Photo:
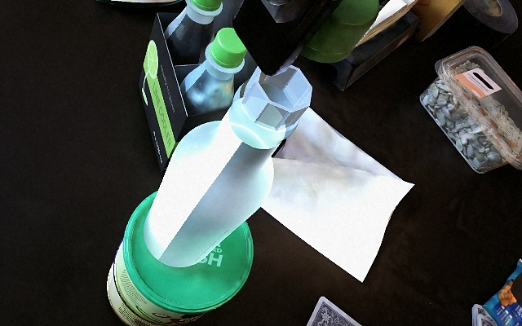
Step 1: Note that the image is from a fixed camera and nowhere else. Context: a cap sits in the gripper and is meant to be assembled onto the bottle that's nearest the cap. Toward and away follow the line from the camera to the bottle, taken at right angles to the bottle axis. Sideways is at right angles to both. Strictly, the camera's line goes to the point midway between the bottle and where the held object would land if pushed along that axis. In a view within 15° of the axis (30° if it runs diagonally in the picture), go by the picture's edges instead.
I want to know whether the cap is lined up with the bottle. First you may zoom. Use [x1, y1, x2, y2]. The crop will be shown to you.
[200, 0, 360, 160]
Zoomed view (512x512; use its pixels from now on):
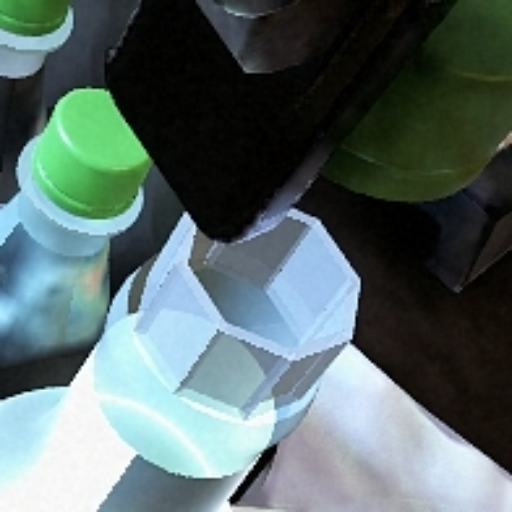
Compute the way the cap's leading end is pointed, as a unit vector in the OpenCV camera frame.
[-0.33, 0.43, 0.84]
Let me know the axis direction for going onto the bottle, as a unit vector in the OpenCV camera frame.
[-0.38, 0.45, 0.81]
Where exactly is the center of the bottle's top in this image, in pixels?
(270, 271)
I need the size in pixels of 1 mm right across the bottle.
9.4
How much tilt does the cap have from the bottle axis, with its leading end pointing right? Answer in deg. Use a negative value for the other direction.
+1.7
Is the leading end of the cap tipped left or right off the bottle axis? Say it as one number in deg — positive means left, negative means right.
-1.7
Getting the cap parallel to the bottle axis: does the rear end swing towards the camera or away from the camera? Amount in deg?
2.8° away
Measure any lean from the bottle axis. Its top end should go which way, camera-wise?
Away from the camera.
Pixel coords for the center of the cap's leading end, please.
(366, 88)
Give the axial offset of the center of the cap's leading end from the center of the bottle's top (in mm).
20.9
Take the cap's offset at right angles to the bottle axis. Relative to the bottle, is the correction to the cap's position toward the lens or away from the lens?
Toward the lens
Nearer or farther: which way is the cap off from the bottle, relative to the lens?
Farther
